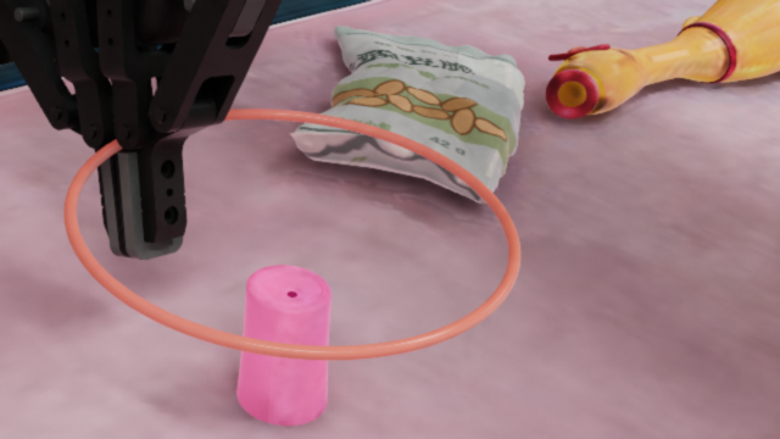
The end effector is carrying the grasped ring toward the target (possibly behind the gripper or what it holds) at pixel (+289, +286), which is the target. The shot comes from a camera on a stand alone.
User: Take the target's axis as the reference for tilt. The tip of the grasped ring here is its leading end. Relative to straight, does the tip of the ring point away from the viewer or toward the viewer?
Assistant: away

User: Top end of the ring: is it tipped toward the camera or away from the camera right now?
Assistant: toward

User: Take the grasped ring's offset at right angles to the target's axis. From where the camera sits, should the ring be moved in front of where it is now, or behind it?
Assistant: in front

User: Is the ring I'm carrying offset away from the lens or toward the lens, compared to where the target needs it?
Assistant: It's offset away from the lens.

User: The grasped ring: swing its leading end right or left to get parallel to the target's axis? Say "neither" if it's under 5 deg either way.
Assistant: neither

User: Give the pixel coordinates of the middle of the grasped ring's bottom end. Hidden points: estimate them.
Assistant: (297, 220)

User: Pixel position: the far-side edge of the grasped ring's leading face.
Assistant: (312, 120)

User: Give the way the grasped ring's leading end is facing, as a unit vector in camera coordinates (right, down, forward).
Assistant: [-0.15, 0.84, 0.51]

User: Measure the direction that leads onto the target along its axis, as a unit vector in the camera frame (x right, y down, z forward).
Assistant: [-0.17, 0.86, 0.48]

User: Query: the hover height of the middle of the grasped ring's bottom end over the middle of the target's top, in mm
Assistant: 20 mm

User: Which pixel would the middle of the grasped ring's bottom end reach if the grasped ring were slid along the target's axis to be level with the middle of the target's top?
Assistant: (289, 273)
